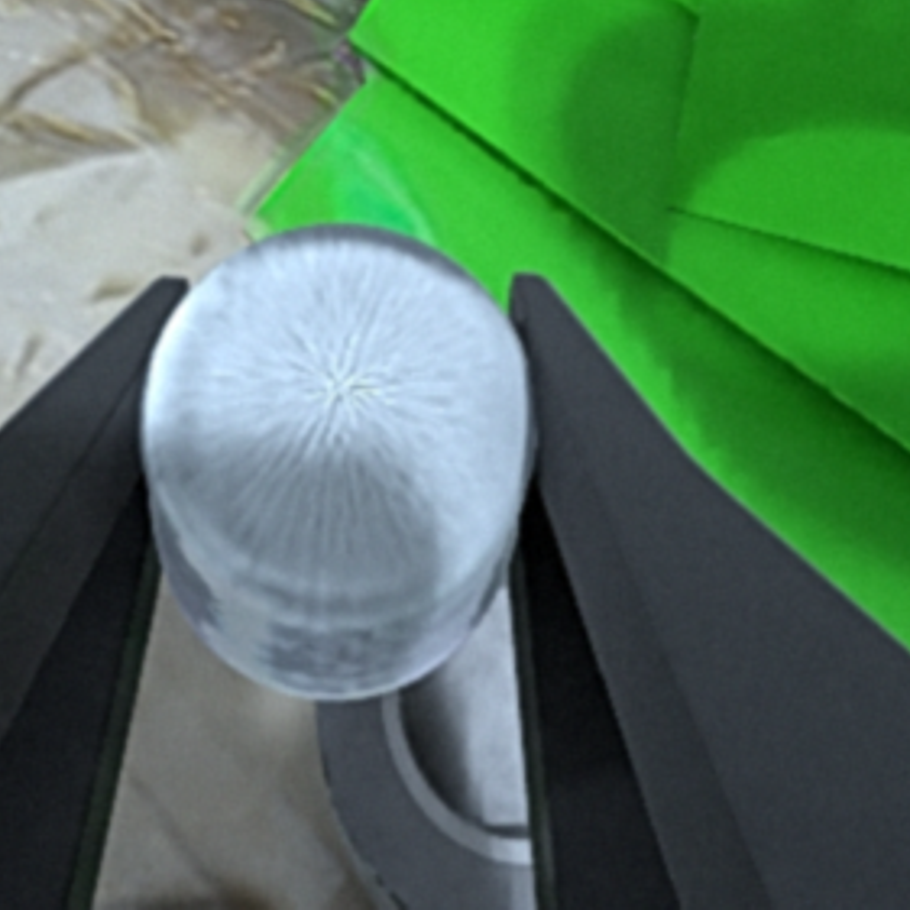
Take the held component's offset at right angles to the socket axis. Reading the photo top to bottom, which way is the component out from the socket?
Toward the bottom

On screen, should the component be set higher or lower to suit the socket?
higher

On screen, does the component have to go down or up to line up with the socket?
Up

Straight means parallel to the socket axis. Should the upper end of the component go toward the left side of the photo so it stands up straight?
Yes

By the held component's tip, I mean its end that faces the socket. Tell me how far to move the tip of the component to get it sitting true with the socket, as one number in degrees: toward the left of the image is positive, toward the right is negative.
-4°

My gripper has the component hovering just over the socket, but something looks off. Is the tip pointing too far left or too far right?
Too far left.

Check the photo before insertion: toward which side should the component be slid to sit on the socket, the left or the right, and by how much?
The right, 21 mm

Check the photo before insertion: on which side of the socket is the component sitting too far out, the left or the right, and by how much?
The left, 21 mm

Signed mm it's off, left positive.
21 mm
